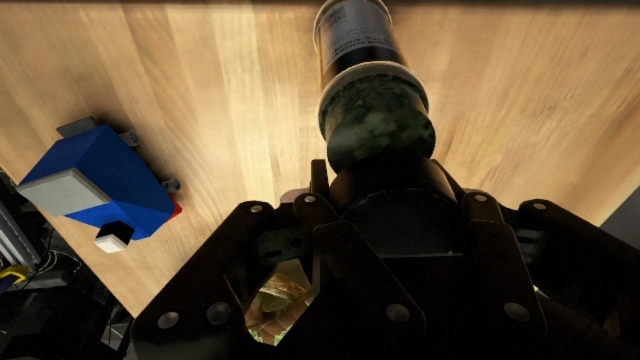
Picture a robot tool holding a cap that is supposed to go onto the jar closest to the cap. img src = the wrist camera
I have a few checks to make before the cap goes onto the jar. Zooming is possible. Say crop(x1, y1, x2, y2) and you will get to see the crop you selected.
crop(220, 30, 480, 290)
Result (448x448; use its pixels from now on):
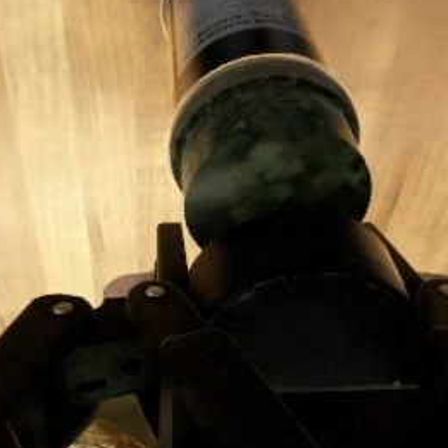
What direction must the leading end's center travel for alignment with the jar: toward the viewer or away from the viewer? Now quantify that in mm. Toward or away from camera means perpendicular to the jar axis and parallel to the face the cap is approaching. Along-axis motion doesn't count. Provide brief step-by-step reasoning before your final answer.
Leading end at (286, 294), jar at (276, 206)
Gap along the axis ≈ 7.8 mm
Pushed straight on, it lands at (280, 271)
Its miss has a component of 63.5 px away from the viewer
Scale that way ≈ 3.06 px/mm
Offset = 63.5 / 3.06 = 20.8 mm
So: Toward, 20.8 mm
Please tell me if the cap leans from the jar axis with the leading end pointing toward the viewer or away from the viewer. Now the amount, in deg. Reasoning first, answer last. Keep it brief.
If it were straight, the cap would be seen about 49° from end-on
It's seen about 45° from end-on
Its rear end leans 49 - 45 = 4° toward the viewer, so its leading end points away from the viewer
So: Away, 4°
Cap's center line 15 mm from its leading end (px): (297, 342)
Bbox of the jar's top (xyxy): [184, 125, 372, 271]
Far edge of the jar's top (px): (290, 269)
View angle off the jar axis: 41°
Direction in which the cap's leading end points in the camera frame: [-0.01, -0.64, 0.77]
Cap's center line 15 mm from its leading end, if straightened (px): (297, 345)
